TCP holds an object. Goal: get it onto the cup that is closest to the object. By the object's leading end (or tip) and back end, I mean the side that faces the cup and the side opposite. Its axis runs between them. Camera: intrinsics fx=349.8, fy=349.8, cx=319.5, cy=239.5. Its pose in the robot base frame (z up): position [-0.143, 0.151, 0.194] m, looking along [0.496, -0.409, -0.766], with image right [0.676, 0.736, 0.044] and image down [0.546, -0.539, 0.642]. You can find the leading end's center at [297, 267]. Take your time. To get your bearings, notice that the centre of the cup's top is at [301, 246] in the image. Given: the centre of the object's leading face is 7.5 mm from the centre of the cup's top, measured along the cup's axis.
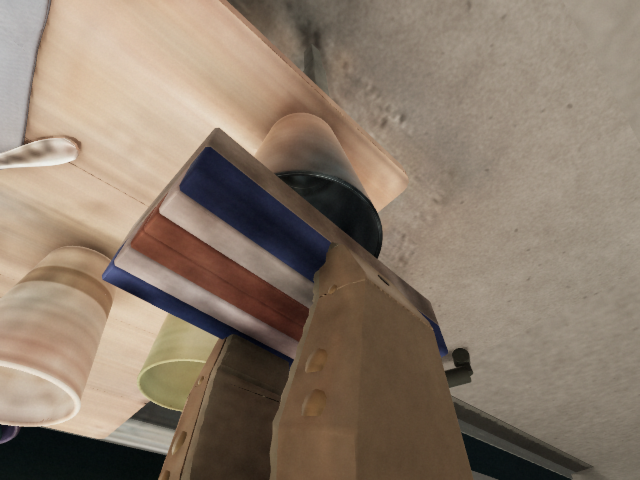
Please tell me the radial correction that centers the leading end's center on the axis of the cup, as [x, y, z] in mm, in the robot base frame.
[-3.1, 5.1, 0.0]
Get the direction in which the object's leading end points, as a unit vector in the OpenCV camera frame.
[-0.03, -0.62, 0.78]
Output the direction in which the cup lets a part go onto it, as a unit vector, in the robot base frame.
[0.00, 0.00, -1.00]
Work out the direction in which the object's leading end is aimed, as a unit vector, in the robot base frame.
[0.02, -0.01, -1.00]
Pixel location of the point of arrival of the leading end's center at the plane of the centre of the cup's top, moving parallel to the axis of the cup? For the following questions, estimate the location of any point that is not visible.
[297, 255]
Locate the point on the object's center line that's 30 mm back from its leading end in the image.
[296, 321]
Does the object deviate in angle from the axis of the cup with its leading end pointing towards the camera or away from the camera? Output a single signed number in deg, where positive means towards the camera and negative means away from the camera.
-1
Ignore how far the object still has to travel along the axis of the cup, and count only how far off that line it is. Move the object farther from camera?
No
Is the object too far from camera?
Yes
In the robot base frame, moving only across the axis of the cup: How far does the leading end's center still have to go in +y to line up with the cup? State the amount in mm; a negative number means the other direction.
5.1
